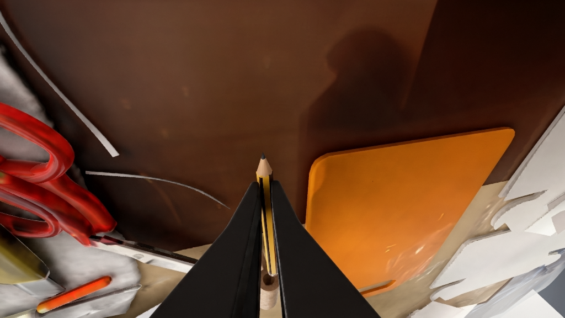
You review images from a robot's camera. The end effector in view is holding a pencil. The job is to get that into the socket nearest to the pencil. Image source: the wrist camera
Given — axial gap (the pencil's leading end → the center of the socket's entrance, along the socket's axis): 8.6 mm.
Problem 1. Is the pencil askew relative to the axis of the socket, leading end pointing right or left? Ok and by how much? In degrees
right, 6°
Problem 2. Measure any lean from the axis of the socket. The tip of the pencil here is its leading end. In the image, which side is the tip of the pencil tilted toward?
Right
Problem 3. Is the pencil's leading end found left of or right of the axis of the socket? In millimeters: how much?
right, 2.2 mm
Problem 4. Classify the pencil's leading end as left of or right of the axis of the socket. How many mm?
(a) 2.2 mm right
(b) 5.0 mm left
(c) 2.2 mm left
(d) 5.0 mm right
a
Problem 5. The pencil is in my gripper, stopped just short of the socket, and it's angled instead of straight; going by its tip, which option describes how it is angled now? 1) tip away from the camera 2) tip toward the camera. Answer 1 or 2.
1
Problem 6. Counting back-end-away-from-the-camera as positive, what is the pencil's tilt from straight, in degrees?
-5 degrees
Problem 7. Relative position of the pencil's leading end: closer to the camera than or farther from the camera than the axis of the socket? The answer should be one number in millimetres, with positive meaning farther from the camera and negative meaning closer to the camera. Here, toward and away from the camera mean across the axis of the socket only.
0.0
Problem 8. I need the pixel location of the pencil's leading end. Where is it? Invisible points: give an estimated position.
(273, 272)
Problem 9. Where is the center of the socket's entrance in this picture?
(268, 279)
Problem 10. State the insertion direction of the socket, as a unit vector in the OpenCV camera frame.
[-0.10, 0.82, 0.56]
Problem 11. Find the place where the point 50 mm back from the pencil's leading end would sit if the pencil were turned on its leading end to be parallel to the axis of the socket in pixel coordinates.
(280, 218)
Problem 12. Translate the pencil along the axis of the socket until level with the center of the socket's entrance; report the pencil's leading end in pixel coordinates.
(272, 279)
